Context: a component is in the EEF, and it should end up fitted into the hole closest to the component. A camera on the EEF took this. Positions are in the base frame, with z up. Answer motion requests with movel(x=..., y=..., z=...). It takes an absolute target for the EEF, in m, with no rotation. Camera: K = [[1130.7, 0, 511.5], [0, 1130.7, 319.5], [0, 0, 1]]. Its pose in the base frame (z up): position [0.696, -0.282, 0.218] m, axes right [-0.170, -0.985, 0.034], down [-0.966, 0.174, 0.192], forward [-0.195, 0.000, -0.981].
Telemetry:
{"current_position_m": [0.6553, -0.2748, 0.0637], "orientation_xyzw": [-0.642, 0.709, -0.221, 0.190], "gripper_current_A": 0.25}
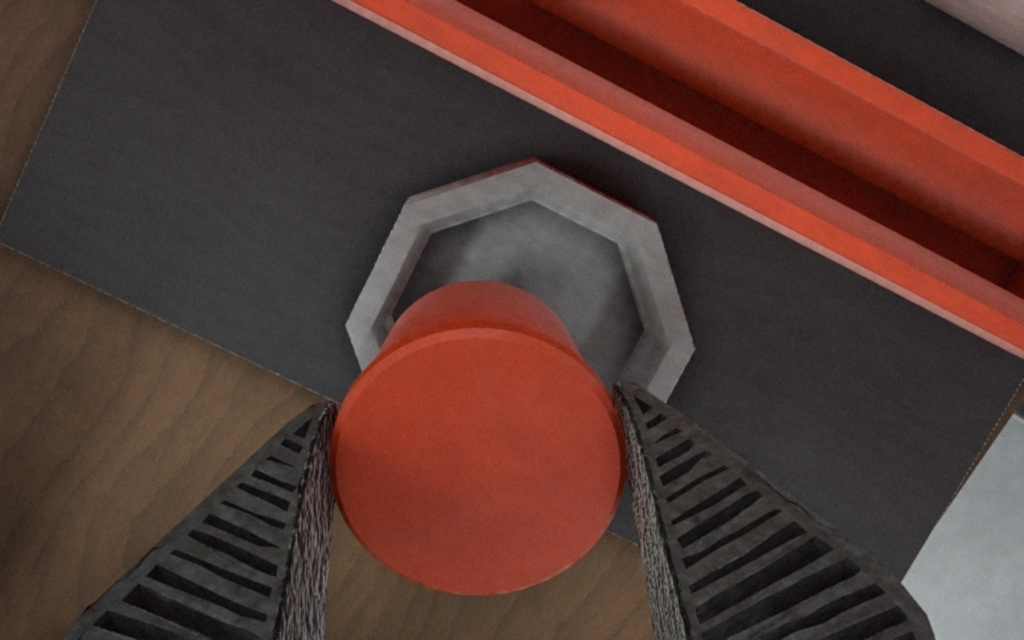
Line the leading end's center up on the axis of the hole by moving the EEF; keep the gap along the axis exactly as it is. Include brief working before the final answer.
Now at [0.6553, -0.2748, 0.0637]
Move by [0.0036, -0.0076, 0.0000]
x: 0.6553 + 0.0036 = 0.6589
y: -0.2748 - 0.0076 = -0.2824
z: 0.0637 + 0.0000 = 0.0637
=> movel(x=0.6589, y=-0.2824, z=0.0637)

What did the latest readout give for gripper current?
0.25 A
